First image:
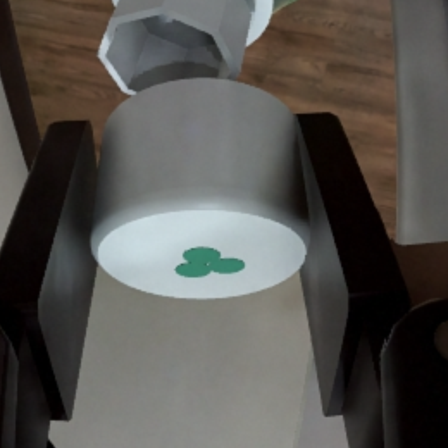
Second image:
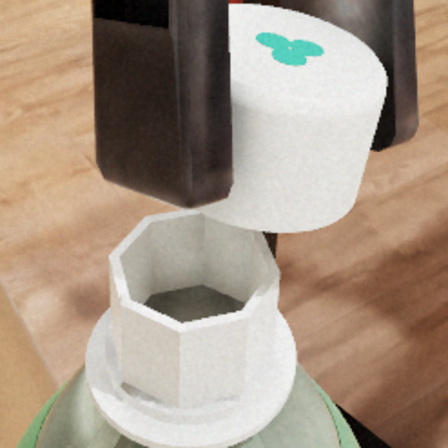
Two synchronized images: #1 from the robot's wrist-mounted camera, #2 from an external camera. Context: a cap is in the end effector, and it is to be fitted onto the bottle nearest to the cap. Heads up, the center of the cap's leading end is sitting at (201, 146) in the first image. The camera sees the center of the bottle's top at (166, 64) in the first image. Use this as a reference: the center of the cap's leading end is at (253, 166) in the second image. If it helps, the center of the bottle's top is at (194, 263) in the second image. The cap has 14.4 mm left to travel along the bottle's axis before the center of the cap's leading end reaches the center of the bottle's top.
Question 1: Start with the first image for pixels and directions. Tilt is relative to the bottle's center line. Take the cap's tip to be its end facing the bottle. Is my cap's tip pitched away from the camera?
Yes.
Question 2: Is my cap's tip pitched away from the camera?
Yes.
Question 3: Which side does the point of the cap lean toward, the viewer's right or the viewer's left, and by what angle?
The viewer's left, 12.1°
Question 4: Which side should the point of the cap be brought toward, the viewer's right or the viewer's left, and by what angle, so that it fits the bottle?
The viewer's right, 12.1°
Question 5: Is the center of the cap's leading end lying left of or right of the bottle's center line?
Right
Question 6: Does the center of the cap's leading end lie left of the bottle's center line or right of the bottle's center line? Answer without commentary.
Right
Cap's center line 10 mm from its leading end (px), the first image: (201, 203)
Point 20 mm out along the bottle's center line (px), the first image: (133, 160)
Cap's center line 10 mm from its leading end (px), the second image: (268, 105)
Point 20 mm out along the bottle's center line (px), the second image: (196, 154)
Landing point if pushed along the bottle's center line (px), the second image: (249, 242)
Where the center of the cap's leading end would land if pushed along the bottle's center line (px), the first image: (219, 78)
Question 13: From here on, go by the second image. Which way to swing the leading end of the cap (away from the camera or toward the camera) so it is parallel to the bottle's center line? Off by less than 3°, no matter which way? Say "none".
Away
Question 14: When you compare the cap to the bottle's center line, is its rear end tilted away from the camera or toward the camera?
Away
